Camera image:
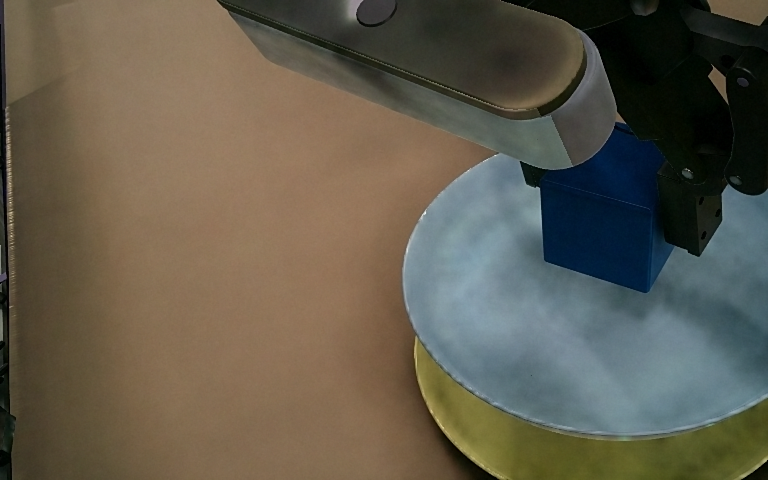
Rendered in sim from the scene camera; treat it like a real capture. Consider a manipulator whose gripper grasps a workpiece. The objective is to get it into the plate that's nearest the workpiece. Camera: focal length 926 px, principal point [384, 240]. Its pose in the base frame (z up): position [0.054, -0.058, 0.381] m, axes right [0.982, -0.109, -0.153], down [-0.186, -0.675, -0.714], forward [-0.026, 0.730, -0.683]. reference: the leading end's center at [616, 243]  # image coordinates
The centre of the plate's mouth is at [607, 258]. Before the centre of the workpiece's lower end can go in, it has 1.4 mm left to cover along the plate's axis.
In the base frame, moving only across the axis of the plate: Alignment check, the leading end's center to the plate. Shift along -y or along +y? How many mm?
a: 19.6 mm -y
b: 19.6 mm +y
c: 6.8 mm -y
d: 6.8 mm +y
c
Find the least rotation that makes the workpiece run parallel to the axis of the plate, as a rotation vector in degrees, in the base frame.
[1, 0, 0]
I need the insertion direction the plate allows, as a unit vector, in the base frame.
[0.00, 0.00, -1.00]
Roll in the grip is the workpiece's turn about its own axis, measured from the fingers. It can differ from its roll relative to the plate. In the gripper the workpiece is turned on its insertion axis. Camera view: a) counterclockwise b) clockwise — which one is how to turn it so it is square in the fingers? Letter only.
b
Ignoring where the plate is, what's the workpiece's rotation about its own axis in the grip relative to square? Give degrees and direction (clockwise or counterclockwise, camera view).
8° counterclockwise
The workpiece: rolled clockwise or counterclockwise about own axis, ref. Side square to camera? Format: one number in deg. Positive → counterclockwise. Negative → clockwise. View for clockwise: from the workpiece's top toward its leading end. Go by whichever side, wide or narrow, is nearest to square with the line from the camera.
-22
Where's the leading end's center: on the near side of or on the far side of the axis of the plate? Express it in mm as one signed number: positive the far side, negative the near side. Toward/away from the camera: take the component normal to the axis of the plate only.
8.2
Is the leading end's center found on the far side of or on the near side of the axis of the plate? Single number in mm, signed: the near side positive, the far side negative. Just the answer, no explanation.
-8.2
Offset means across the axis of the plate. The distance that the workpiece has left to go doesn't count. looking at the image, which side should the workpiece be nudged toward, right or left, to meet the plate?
left
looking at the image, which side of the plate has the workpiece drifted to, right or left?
right
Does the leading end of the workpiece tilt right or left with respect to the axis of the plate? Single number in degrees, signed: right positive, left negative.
0
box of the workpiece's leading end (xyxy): [542, 195, 689, 296]
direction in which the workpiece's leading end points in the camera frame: [0.16, 0.72, 0.68]
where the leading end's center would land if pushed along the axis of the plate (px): [616, 245]
